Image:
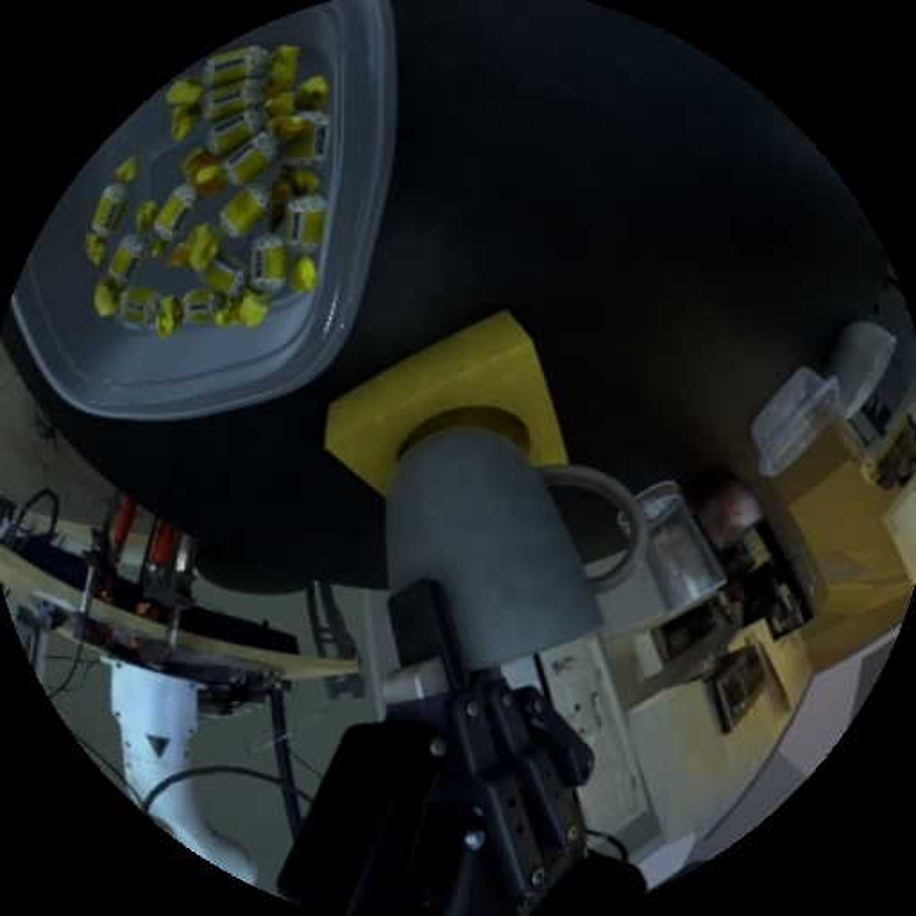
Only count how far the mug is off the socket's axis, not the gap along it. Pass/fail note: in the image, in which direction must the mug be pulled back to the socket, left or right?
Right
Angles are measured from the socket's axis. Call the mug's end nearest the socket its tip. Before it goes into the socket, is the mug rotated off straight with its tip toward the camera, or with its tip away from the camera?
It's rotated with its tip toward the camera.
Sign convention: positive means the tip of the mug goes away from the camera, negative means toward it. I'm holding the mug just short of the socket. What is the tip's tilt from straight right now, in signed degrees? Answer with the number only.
-3
